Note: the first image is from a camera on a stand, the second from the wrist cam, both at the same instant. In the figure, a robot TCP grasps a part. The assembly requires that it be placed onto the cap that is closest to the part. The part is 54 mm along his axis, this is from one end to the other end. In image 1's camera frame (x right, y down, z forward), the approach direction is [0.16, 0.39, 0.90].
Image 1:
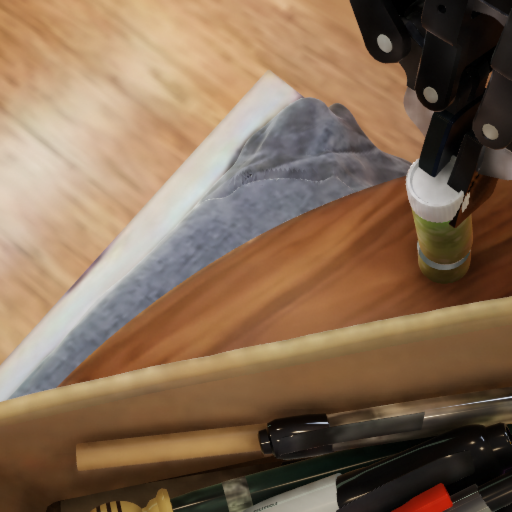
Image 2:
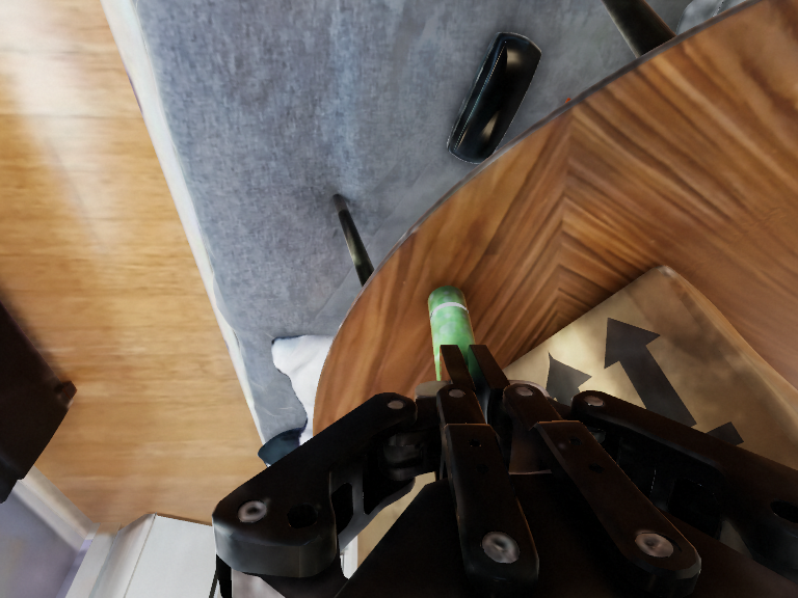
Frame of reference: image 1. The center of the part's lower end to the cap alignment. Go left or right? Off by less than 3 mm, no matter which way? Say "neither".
neither

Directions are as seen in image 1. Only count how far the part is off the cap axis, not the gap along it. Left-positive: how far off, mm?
-1 mm

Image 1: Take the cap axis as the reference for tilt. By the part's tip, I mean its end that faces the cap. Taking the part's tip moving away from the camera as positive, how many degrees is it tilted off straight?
3°

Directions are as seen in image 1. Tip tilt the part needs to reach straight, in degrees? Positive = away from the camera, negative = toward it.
-3°

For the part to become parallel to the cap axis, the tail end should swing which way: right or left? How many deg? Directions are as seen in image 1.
2 degrees right

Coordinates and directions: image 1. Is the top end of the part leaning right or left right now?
Left

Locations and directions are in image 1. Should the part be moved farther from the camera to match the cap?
No

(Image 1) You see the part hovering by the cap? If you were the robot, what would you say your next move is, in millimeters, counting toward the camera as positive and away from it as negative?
+1 mm
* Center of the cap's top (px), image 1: [444, 251]
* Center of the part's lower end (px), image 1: [446, 243]
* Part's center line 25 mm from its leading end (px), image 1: [443, 216]
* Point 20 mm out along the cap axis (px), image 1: [444, 227]
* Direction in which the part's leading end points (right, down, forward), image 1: [0.20, 0.34, 0.92]
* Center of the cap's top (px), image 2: [448, 311]
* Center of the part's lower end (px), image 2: [448, 313]
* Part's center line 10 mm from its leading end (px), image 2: [451, 328]
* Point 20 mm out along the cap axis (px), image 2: [453, 340]
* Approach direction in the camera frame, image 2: [-0.03, -0.62, 0.78]
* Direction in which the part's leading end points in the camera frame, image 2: [-0.04, -0.67, 0.74]
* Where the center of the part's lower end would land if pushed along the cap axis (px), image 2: [448, 308]
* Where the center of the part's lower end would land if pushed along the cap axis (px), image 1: [446, 247]

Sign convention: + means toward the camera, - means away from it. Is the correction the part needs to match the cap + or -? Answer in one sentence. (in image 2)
The correction is -.

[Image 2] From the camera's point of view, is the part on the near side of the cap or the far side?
The near side.
